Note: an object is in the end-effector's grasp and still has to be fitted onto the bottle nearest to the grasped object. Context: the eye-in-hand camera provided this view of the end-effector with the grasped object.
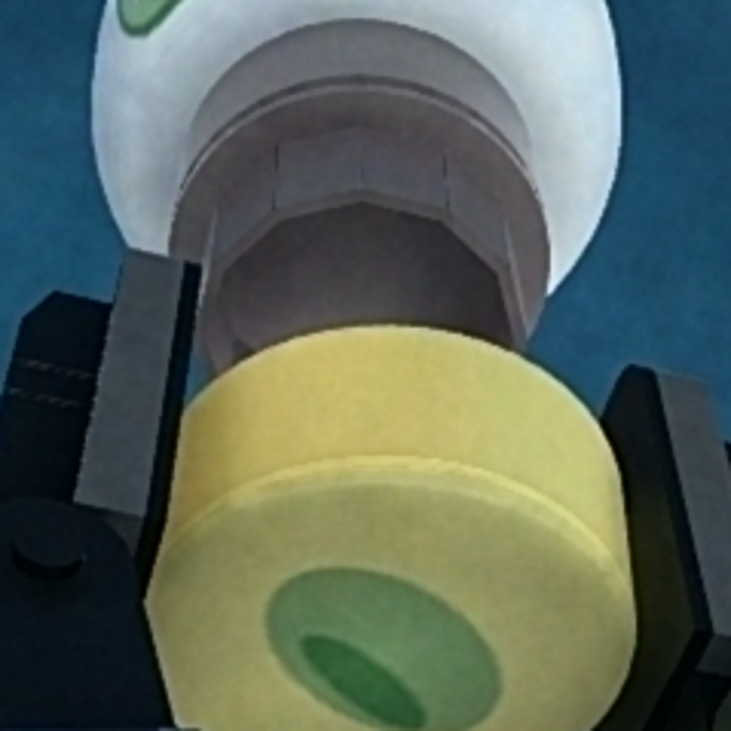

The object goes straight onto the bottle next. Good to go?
Not yet. Tilt the object's rear end 8 degrees toward the camera, pivoting on its leading end. Move the object 0.0023 m left and 0.0061 m away from the camera. Then slide it straight on.
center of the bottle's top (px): (359, 340)
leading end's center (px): (387, 500)
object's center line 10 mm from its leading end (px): (386, 583)
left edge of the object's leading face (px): (155, 500)
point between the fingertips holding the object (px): (391, 430)
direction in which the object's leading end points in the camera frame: [0.00, -0.69, 0.72]
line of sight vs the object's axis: 44 degrees
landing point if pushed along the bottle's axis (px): (381, 288)
